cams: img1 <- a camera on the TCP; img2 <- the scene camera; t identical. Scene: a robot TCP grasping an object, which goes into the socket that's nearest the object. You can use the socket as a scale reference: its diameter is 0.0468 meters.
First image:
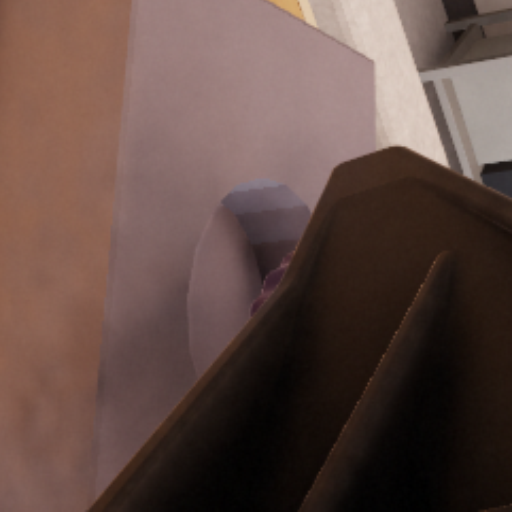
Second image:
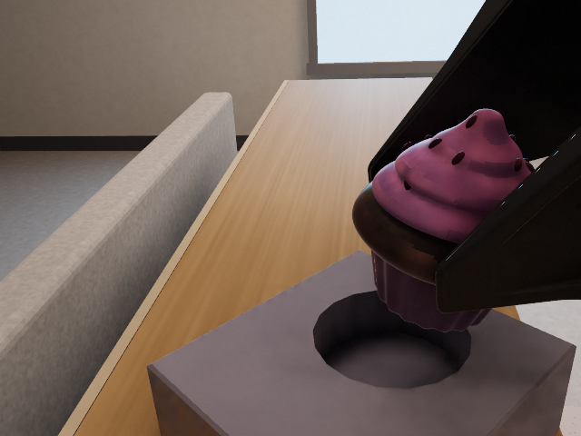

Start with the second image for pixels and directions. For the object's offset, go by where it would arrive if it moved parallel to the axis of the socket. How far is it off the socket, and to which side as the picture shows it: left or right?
10.5 mm to the right
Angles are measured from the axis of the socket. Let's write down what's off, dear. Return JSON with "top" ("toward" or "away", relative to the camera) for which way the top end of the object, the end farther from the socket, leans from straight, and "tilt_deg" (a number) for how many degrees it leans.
{"top": "toward", "tilt_deg": 2}
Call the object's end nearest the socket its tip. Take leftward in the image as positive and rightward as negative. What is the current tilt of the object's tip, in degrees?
10°
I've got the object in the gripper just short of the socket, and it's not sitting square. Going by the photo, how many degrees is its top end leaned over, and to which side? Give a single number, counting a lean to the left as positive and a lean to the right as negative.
-10°
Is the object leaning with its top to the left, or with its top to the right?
Top to the right
